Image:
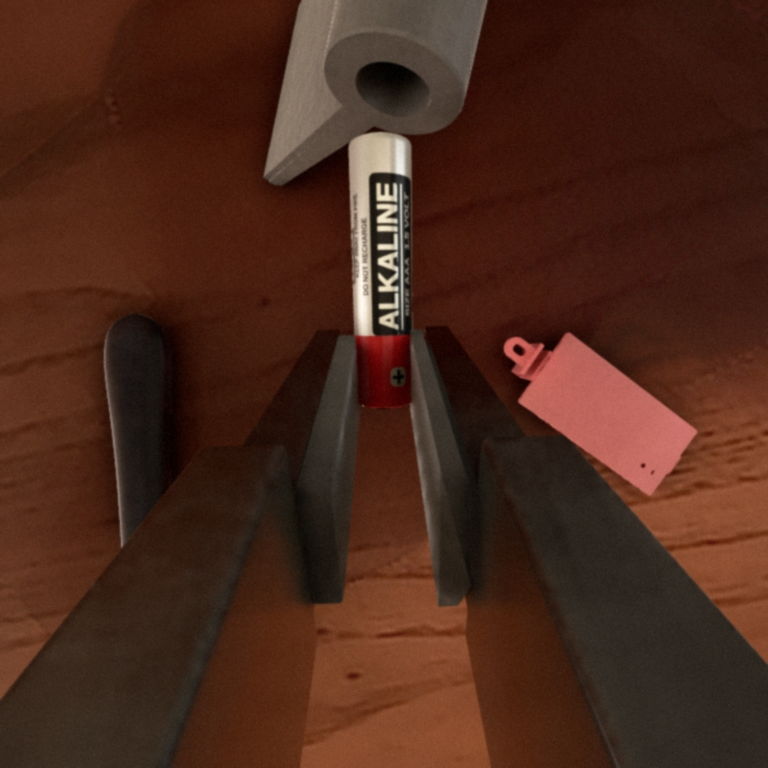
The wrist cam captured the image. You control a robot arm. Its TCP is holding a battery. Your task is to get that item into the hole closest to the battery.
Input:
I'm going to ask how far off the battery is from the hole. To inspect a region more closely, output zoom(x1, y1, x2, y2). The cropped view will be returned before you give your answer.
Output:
zoom(220, 0, 690, 470)
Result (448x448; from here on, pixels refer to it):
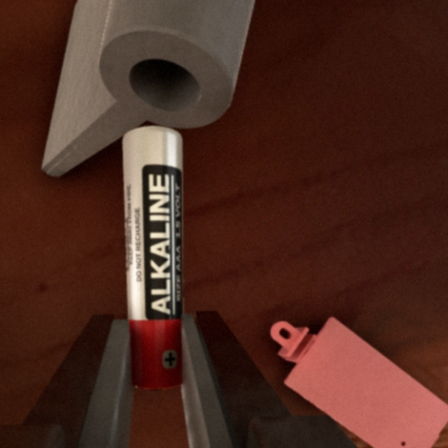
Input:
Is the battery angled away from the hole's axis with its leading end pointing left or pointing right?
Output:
left
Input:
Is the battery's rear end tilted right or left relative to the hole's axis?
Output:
right
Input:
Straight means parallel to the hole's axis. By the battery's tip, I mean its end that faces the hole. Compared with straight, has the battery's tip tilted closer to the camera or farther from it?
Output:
Closer to the camera.
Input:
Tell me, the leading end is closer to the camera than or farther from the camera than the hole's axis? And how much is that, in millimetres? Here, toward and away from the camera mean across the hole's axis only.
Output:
closer, 3 mm
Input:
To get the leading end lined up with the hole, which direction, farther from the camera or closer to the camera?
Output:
farther
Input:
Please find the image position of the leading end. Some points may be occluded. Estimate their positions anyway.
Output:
[152, 137]
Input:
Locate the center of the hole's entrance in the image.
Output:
[165, 87]
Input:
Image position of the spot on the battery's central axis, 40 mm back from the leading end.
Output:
[156, 366]
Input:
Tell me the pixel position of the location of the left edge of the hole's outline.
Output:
[128, 75]
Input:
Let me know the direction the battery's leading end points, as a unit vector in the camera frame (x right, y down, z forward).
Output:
[-0.02, -0.99, -0.16]
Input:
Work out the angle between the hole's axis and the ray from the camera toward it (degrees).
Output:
57.7°
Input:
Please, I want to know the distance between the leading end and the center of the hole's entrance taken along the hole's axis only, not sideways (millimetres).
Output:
10 mm
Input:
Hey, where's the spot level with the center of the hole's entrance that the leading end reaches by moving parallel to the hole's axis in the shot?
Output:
[165, 77]
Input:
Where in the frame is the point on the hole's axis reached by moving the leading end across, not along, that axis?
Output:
[152, 145]
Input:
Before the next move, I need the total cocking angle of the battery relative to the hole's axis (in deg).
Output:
15.3°
